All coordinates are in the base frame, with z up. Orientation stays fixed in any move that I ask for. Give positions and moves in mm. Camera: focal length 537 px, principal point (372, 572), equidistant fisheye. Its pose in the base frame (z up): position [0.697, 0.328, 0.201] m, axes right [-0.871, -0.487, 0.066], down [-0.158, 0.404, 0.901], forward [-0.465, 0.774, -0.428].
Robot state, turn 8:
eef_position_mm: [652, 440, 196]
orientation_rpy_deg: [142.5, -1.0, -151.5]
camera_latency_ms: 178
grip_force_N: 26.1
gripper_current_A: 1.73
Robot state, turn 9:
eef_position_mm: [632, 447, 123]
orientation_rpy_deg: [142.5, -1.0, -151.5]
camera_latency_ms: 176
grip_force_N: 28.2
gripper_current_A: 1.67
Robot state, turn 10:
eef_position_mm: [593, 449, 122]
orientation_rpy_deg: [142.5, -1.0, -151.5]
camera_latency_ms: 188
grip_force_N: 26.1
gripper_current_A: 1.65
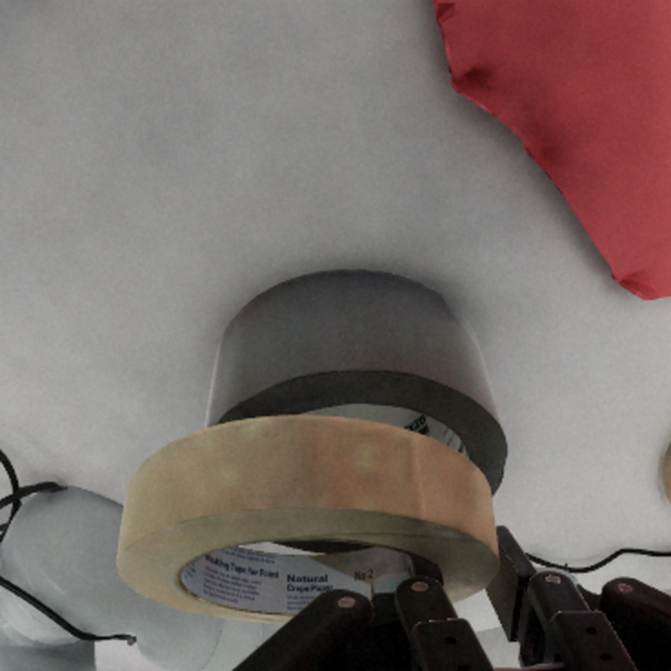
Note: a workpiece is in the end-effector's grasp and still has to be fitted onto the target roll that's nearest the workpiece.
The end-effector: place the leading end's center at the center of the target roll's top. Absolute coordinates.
[580, 441, 112]
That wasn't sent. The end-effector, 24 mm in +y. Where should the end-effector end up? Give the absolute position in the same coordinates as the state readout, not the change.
[593, 473, 122]
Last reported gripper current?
1.65 A
